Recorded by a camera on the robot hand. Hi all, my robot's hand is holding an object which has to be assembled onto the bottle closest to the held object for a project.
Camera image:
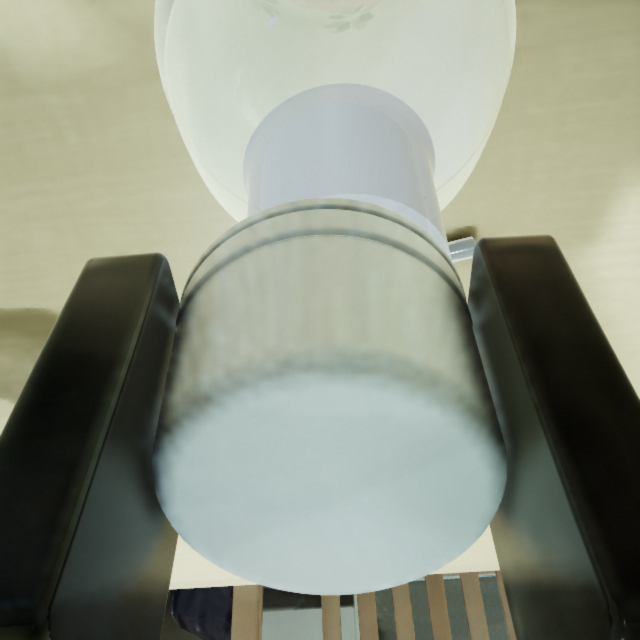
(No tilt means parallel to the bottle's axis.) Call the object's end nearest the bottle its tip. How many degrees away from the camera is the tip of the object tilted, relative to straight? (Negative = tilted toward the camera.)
10°

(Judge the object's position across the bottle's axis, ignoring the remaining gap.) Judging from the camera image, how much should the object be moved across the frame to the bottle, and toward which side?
3.3 mm toward the right
